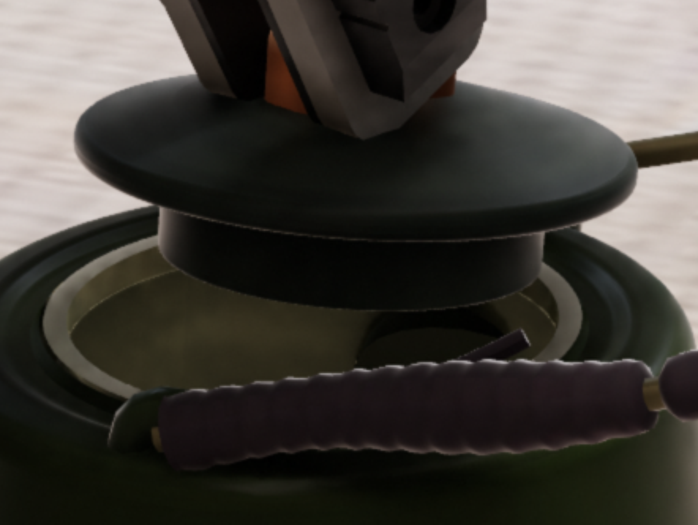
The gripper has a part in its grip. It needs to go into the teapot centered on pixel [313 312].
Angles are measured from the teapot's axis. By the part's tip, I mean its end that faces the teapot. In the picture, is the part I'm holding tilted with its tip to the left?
Yes

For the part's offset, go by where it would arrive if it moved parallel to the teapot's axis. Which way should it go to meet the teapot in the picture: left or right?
Left

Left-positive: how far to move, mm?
4.1 mm

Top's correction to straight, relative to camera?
6.4° toward the camera.

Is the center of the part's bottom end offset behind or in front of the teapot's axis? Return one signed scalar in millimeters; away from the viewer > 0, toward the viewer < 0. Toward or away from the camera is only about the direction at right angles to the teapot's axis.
0.8
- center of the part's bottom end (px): (350, 256)
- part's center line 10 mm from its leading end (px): (355, 168)
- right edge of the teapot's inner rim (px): (560, 310)
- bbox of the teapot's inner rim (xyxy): [69, 220, 559, 414]
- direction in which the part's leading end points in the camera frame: [-0.08, 0.96, 0.28]
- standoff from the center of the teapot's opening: 6.3 mm
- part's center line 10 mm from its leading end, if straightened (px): (349, 171)
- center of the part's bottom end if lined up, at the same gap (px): (312, 259)
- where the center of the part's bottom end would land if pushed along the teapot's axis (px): (350, 309)
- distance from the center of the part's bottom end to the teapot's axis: 4.2 mm
